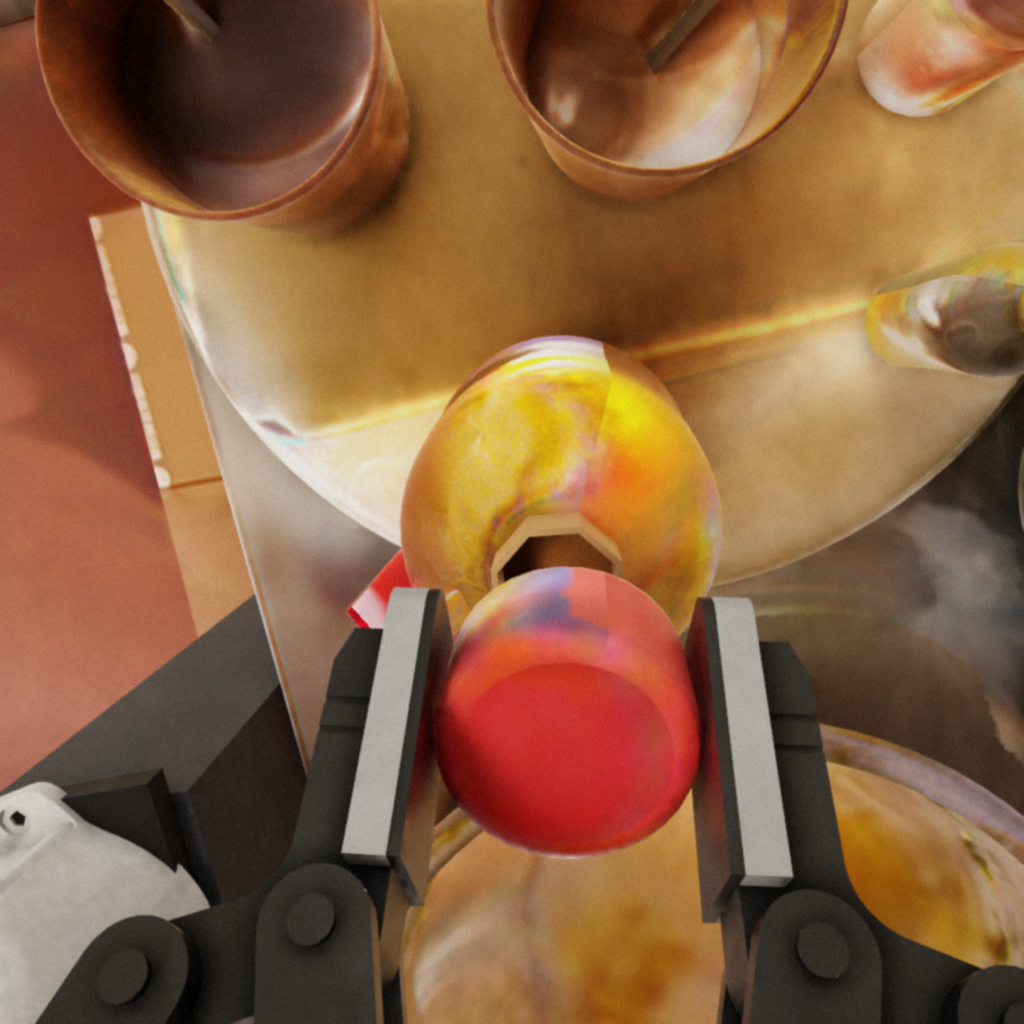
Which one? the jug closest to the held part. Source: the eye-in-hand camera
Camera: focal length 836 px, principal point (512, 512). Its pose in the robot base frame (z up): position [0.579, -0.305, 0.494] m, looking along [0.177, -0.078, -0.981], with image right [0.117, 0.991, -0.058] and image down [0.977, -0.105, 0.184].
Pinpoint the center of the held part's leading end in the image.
(567, 670)

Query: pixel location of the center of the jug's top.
(558, 593)

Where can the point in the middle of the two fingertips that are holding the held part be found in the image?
(567, 660)

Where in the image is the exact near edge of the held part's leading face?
(567, 563)

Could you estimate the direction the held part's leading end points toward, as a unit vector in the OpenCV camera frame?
[0.07, -0.33, 0.94]

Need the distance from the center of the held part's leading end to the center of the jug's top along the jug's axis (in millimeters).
50.8 mm

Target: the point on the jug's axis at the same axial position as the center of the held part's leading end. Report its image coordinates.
(557, 684)

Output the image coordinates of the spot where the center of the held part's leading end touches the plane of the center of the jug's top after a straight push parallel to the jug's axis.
(565, 582)

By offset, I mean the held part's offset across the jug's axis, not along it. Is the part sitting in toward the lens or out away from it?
in

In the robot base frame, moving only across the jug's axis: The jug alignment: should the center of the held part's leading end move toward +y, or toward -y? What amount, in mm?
-y, 1.8 mm

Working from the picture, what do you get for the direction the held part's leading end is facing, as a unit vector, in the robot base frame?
[-0.15, 0.03, -0.99]

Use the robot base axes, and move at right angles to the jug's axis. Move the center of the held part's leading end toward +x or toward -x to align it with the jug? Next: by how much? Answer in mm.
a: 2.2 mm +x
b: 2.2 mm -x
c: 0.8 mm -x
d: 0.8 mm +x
a

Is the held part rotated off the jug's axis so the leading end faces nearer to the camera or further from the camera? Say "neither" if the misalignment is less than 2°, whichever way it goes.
Nearer

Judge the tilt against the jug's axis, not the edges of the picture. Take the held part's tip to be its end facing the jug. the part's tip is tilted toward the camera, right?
yes

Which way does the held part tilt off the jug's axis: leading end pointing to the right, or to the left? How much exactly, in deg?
Right, 1°

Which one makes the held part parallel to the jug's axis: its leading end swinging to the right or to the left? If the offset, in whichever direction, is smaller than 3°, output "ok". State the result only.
ok
